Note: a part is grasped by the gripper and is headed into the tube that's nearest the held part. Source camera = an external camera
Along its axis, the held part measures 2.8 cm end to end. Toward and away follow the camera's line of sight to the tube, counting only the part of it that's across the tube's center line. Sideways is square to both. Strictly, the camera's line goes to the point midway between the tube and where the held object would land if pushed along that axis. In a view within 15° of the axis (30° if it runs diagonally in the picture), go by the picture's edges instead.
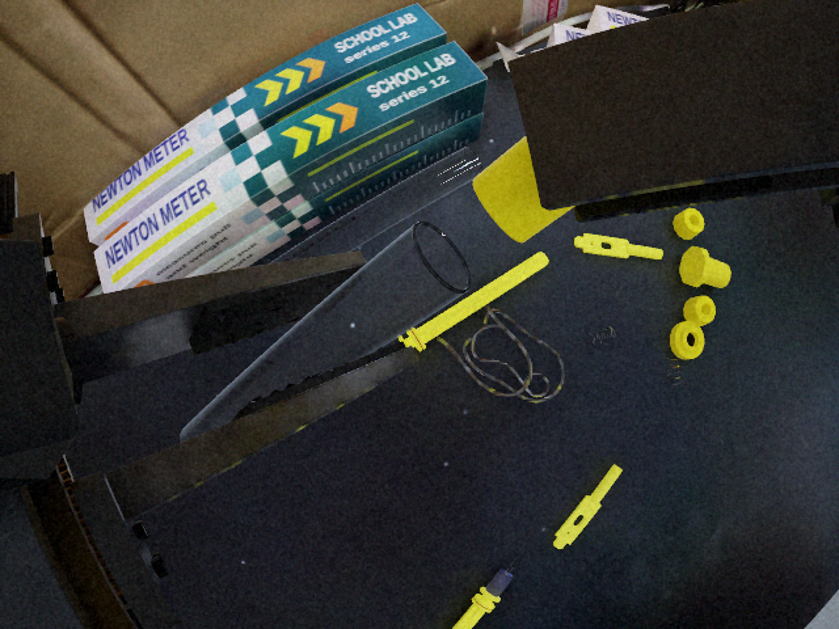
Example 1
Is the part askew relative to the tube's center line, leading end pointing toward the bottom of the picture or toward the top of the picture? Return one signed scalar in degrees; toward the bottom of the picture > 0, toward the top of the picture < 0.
2
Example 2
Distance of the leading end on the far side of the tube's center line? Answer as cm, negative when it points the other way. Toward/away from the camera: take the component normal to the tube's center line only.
-0.3
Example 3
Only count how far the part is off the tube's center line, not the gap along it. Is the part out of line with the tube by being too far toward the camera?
Yes
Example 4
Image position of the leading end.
[498, 210]
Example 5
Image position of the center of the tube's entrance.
[444, 255]
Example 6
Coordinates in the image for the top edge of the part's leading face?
[473, 179]
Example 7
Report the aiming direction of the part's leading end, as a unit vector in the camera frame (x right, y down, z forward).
[-0.70, 0.51, 0.51]
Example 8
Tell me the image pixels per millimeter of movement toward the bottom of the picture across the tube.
4.6
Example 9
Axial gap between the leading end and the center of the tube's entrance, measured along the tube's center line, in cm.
1.6 cm
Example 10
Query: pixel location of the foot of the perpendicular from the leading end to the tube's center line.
[503, 212]
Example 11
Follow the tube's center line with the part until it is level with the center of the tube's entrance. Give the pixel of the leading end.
[437, 255]
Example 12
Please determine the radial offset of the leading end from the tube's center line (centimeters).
0.3
